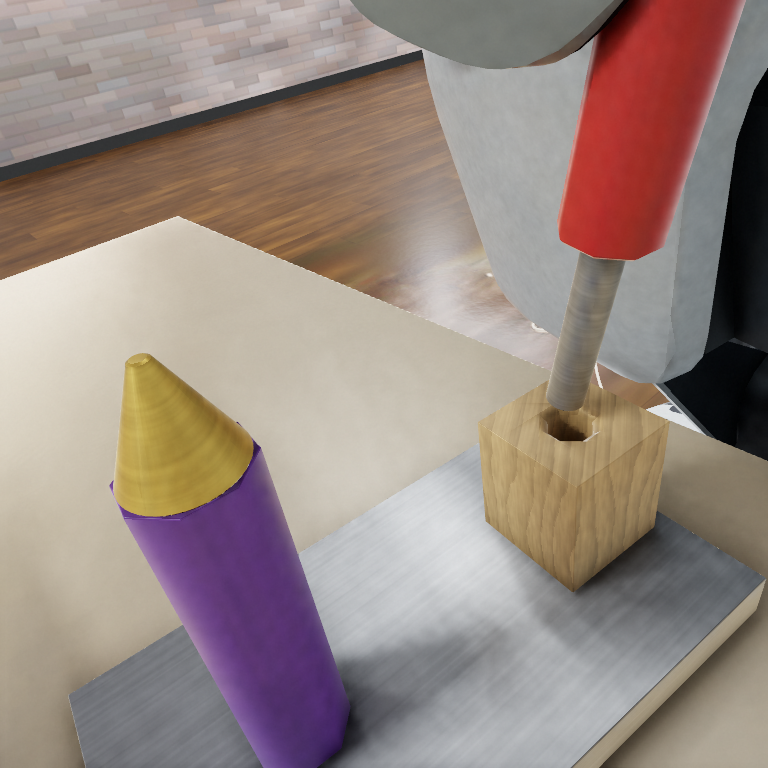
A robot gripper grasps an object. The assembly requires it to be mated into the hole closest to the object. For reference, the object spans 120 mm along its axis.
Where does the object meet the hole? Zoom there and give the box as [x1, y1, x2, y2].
[450, 220, 700, 470]
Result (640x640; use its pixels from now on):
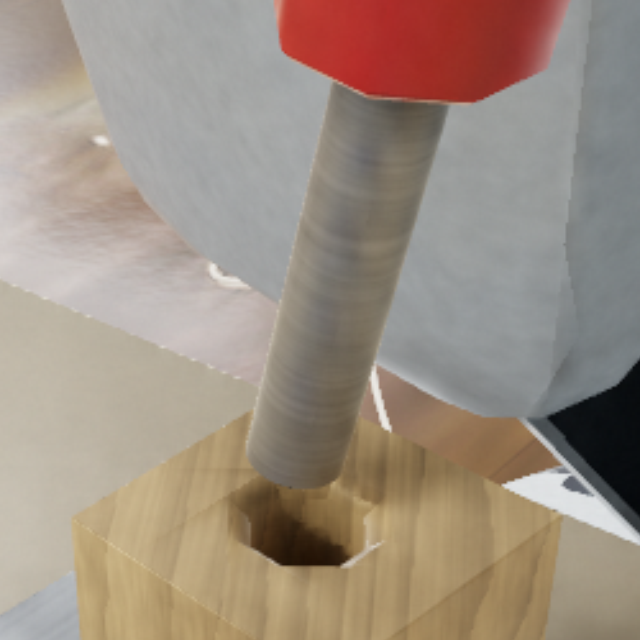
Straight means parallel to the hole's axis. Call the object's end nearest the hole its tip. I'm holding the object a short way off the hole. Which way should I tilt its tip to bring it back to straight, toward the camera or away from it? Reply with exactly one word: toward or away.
toward
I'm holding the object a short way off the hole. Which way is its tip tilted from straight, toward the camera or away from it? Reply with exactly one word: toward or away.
away
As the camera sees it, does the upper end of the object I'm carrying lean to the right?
Yes
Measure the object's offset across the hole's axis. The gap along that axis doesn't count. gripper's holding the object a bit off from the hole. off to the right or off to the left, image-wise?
to the left
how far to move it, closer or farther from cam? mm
closer, 1.4 mm
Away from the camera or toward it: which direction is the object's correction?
Toward the camera.
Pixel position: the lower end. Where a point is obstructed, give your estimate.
(293, 461)
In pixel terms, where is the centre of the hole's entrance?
(308, 515)
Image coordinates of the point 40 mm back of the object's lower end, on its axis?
(402, 47)
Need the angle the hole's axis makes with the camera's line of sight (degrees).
51 deg
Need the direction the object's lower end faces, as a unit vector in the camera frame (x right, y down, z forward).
[0.00, 0.76, 0.65]
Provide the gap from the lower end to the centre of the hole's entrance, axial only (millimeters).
5.0 mm
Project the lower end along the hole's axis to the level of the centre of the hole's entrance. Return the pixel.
(292, 505)
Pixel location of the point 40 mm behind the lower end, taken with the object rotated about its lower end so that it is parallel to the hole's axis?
(303, 29)
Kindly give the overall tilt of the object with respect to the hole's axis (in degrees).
11 deg
